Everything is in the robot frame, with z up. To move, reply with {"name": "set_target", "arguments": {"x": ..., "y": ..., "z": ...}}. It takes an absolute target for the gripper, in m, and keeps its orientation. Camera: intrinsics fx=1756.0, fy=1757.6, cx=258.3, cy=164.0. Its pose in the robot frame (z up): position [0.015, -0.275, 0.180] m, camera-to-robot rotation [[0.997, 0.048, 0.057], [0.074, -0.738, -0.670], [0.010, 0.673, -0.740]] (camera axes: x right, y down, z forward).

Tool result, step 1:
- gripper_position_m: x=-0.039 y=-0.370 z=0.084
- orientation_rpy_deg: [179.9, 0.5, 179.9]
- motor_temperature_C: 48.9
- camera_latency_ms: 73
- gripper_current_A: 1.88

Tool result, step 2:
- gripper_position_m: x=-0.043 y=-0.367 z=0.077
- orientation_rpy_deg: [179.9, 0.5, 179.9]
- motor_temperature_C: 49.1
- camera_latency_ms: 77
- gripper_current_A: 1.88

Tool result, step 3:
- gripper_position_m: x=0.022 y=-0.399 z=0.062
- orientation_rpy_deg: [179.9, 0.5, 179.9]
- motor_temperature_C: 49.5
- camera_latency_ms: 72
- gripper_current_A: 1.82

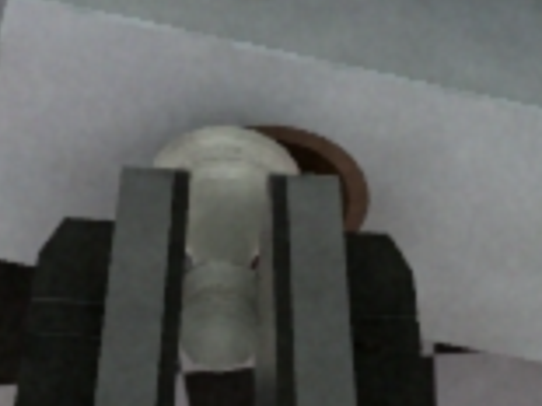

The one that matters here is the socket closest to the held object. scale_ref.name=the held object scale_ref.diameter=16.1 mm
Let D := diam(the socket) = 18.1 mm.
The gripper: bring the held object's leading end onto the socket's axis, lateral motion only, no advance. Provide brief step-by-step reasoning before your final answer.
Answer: Now at x=0.022 y=-0.399 z=0.062
Move by x=0.005 y=-0.005 z=0.000
x: 0.022 + 0.005 = 0.027
y: -0.399 - 0.005 = -0.404
z: 0.062 + 0.000 = 0.062
So: {"name": "set_target", "arguments": {"x": 0.027, "y": -0.404, "z": 0.062}}

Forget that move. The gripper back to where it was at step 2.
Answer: {"name": "set_target", "arguments": {"x": -0.043, "y": -0.367, "z": 0.077}}
